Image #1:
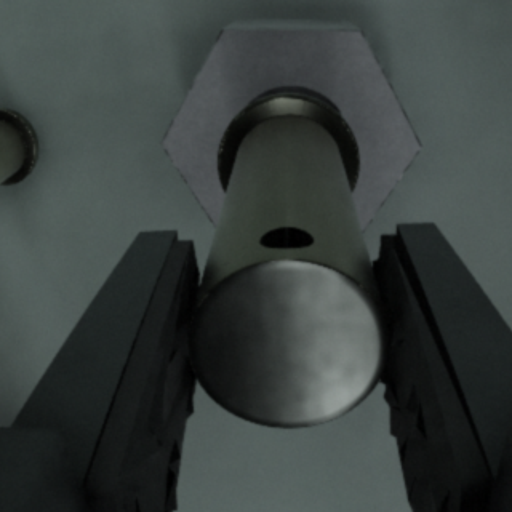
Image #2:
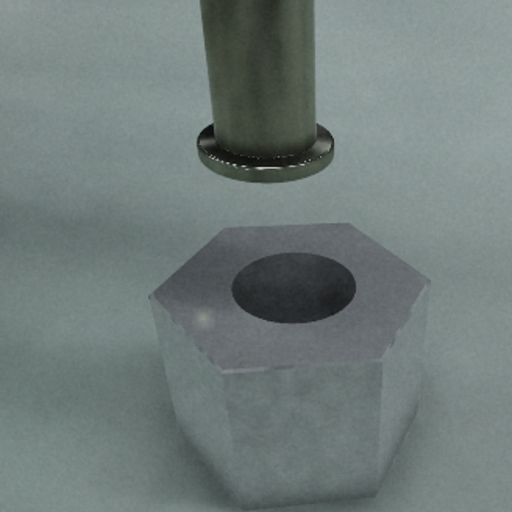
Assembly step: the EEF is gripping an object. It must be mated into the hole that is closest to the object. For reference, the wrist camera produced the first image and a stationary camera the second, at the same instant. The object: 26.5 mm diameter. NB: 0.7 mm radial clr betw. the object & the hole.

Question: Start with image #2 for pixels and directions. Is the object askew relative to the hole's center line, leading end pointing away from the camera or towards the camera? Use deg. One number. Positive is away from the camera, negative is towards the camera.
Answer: 0
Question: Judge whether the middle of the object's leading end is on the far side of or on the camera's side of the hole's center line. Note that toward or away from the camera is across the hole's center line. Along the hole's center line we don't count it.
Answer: far side
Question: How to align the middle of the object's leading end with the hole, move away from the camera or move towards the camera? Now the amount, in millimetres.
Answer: 1.8 mm towards
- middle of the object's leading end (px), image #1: (288, 160)
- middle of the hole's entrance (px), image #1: (291, 143)
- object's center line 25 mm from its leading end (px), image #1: (288, 206)
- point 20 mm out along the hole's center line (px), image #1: (290, 166)
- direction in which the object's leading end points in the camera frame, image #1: [0.02, -0.45, 0.89]
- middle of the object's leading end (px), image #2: (267, 154)
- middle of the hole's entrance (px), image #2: (294, 285)
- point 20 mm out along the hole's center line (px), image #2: (290, 206)
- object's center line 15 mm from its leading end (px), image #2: (262, 76)
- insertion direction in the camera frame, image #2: [-0.06, 0.74, 0.67]
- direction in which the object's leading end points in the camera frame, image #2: [-0.07, 0.75, 0.66]
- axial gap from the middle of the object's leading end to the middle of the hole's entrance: 30.6 mm
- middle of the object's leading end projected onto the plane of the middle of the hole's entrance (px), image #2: (276, 282)
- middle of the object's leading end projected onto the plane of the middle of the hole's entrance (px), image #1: (289, 125)
